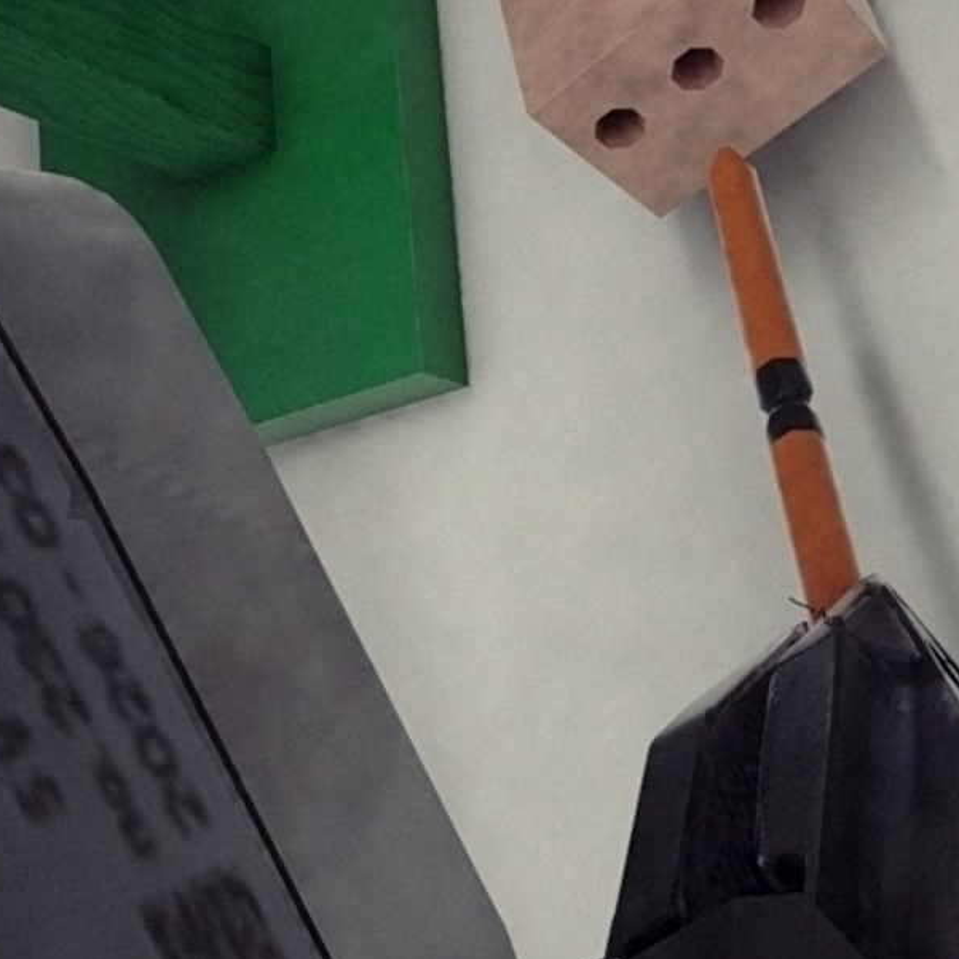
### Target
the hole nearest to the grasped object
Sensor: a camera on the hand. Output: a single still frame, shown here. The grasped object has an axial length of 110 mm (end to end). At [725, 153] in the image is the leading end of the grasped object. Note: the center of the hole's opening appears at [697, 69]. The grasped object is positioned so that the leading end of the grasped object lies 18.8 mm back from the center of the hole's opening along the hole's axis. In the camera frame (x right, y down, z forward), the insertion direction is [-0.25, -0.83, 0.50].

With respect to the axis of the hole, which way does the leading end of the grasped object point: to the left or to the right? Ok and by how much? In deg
3 deg right

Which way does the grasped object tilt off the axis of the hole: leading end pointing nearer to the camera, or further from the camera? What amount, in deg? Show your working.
Leading end at [725, 153]
50 mm back along its center line: [782, 384]
If it were straight, that would be at [815, 422]
The difference has a component of 40.4 px nearer to the camera
At about 4.6 px/mm, that's 40.4 / 4.6 = 8.8 mm
Its back end leans asin(8.8 / 50) = 10° that way, so its leading end points further from the camera
Answer: 10 deg further

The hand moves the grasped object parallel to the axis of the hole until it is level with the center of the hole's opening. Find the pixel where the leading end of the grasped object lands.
[697, 67]
